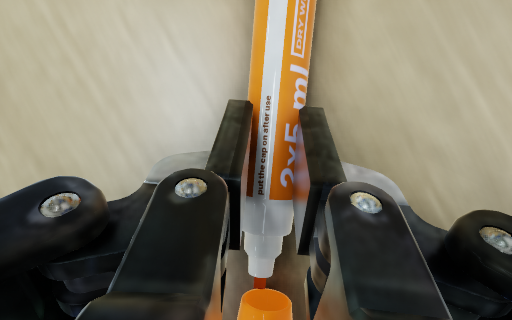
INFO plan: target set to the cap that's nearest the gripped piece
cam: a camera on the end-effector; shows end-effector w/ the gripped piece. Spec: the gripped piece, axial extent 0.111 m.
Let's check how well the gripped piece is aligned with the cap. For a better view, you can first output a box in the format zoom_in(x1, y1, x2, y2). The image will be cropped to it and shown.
zoom_in(190, 150, 360, 320)
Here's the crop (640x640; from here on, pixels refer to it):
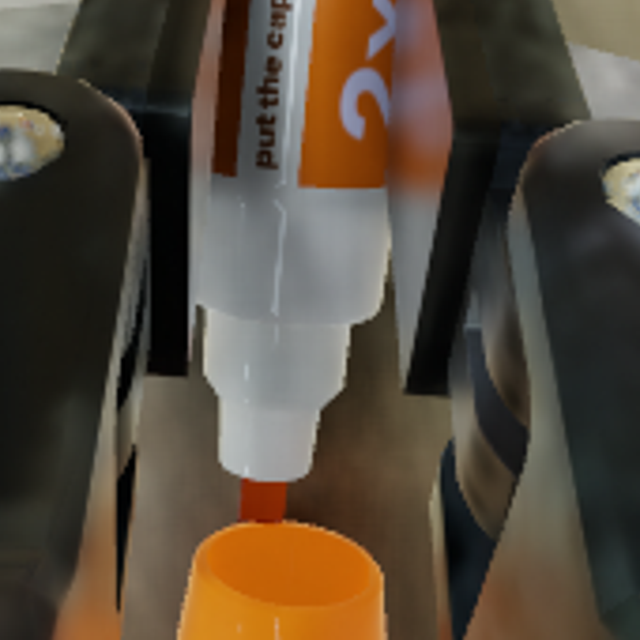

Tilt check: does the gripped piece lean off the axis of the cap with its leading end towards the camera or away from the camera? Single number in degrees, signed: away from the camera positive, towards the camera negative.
0

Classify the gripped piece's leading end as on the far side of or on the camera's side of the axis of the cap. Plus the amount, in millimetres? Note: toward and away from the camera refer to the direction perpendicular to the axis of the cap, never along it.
far side, 2 mm

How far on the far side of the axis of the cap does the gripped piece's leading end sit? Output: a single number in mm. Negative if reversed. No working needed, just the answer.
+2
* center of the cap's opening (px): [288, 563]
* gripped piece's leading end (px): [257, 531]
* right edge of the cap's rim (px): [370, 573]
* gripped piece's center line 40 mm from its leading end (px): [303, 38]
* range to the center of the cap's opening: 9.7 cm
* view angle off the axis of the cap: 64°
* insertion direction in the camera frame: [-0.09, 1.00, 0.02]
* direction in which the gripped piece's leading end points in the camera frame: [-0.09, 1.00, 0.02]
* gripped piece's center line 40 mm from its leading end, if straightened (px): [302, 38]
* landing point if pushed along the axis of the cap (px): [256, 547]
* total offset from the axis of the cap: 3 mm
